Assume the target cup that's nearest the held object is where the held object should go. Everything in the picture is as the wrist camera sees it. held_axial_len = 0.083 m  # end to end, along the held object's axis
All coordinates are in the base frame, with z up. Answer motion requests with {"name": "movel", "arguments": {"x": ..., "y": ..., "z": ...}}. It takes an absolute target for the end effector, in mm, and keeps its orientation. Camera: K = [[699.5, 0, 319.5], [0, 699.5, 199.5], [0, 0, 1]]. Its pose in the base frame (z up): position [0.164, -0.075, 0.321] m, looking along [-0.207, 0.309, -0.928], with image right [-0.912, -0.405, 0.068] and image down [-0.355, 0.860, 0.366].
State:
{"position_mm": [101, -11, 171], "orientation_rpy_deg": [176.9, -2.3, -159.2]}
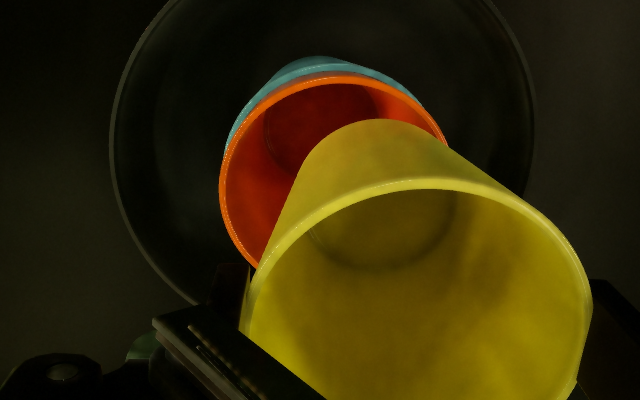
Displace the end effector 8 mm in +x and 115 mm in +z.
{"name": "movel", "arguments": {"x": 109, "y": -11, "z": 286}}

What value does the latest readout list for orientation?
[176.9, -2.3, -159.2]

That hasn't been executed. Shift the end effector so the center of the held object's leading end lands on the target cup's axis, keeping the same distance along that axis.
{"name": "movel", "arguments": {"x": 113, "y": -7, "z": 171}}
